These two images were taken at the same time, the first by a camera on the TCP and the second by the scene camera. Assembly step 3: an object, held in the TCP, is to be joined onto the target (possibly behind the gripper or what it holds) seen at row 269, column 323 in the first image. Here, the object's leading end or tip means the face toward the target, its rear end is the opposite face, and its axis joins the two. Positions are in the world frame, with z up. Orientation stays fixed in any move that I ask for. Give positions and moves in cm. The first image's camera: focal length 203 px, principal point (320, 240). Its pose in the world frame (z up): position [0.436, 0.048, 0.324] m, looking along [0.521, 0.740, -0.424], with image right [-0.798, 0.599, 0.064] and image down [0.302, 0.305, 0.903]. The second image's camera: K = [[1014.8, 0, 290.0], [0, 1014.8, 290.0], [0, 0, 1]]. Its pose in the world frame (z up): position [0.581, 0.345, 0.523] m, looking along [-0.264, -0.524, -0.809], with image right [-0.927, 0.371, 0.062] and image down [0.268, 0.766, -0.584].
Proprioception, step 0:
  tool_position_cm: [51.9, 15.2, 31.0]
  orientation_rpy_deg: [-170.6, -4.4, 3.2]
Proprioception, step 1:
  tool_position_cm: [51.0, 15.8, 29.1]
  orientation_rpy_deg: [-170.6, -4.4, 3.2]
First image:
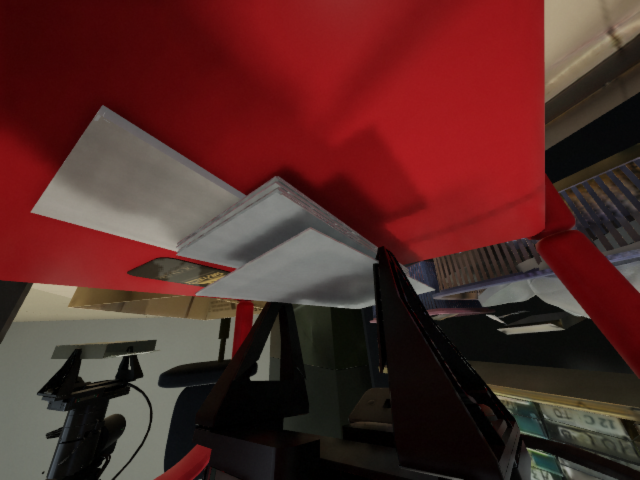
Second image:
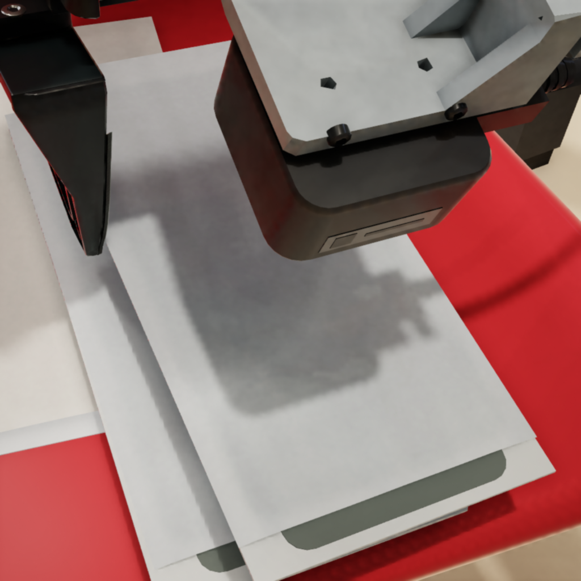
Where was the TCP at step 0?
[51.9, 15.2, 31.0]
